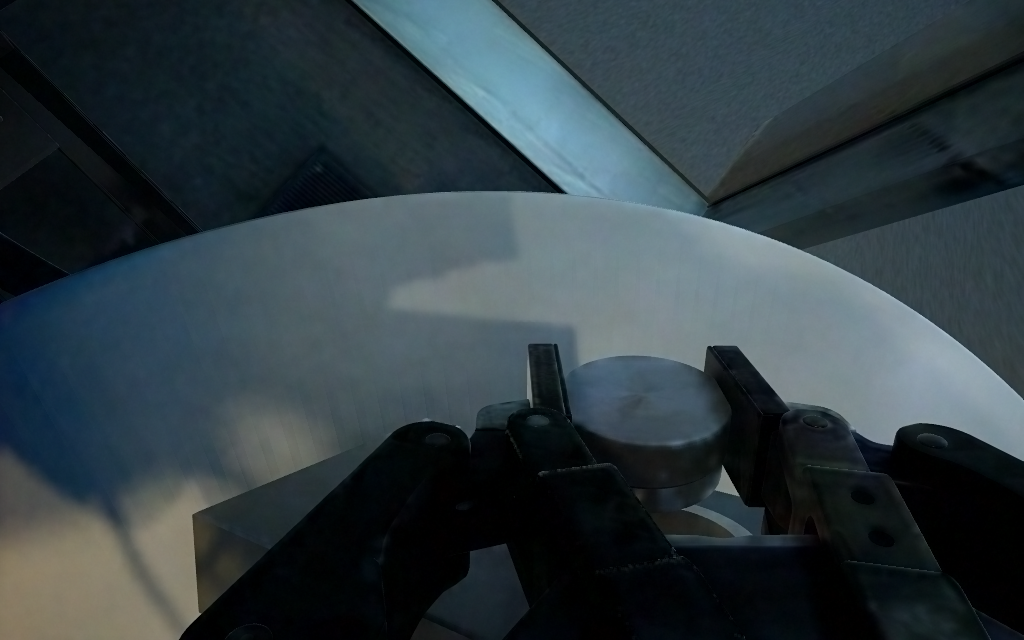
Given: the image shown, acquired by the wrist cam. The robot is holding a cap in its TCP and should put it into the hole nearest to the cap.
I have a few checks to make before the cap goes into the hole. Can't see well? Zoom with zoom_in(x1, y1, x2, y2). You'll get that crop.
zoom_in(410, 270, 780, 640)
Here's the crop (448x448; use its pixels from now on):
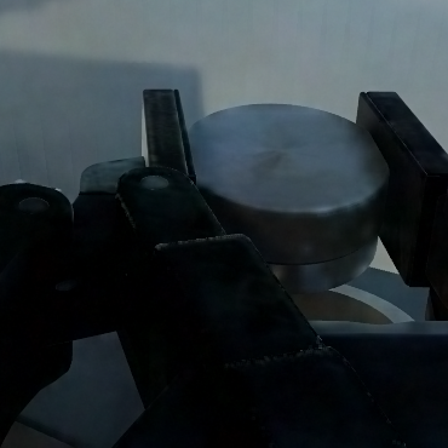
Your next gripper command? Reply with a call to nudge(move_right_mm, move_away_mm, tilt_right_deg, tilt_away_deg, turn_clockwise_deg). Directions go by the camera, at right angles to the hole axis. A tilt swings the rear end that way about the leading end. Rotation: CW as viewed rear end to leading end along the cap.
nudge(5.7, 3.4, 0, 14, 0)
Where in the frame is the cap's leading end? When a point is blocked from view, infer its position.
[276, 229]
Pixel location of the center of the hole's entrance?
[299, 328]
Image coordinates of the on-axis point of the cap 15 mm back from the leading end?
[280, 163]
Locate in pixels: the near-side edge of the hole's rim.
[297, 383]
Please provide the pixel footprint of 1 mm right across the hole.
5.1
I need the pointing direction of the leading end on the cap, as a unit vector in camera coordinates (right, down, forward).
[0.02, 0.91, 0.42]
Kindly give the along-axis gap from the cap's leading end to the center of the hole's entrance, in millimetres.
22.0 mm
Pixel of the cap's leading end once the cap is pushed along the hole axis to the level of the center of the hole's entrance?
[270, 333]
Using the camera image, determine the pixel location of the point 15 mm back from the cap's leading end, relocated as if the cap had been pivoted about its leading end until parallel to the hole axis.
[280, 155]
